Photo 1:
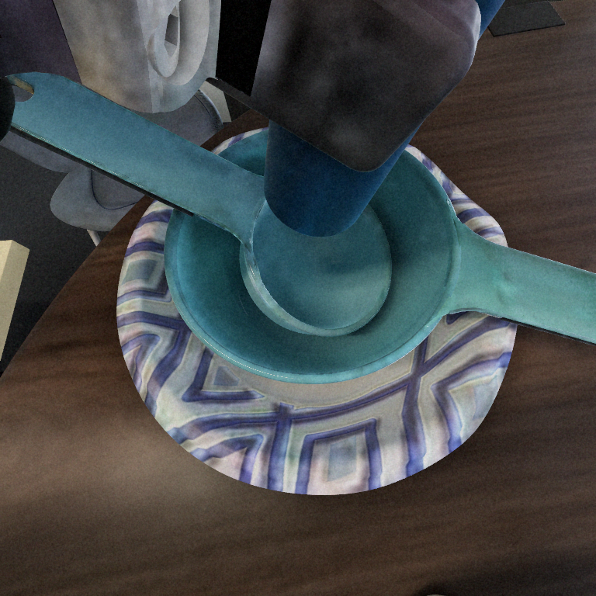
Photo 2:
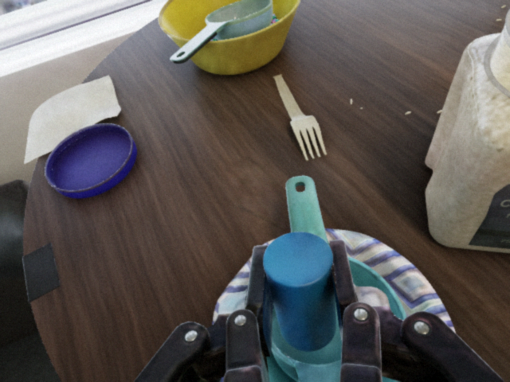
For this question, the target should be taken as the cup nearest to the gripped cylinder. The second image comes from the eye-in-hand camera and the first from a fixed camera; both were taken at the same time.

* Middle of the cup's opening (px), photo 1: (309, 232)
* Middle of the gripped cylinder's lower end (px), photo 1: (314, 191)
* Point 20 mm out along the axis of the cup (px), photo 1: (309, 189)
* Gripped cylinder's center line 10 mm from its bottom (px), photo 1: (323, 168)
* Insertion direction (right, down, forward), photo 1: [0.04, 0.33, 0.94]
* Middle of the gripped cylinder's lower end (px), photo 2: (307, 324)
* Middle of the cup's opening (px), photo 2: (324, 324)
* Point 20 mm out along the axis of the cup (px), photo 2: (325, 313)
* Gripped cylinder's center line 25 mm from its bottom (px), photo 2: (304, 299)
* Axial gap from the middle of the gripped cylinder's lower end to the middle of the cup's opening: 7.3 mm
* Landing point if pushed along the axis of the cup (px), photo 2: (308, 328)
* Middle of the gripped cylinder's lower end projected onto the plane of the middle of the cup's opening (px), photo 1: (314, 207)

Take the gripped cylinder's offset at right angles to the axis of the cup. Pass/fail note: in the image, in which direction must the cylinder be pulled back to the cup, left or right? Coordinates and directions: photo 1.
Left

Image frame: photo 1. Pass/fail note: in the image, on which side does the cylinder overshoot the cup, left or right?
Right

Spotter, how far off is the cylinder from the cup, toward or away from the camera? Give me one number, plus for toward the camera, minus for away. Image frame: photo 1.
-9.4 mm

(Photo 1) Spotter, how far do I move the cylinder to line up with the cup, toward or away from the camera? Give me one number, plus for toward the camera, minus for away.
+9.4 mm

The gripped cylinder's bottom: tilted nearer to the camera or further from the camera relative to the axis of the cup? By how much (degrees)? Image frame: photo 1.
Further, 3 deg

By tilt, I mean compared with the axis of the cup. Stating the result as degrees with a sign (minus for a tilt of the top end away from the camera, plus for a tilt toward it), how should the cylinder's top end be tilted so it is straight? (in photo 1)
-3°

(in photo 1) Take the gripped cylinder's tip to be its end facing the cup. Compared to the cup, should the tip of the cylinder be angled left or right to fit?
Right.

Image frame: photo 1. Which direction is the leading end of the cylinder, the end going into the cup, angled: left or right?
left

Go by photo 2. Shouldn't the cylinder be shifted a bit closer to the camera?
No

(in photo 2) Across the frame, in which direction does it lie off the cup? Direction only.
left

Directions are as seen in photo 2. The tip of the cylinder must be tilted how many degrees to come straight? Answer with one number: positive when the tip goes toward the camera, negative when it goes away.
-12°

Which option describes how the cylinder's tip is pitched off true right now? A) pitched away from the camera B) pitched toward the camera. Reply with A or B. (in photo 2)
B
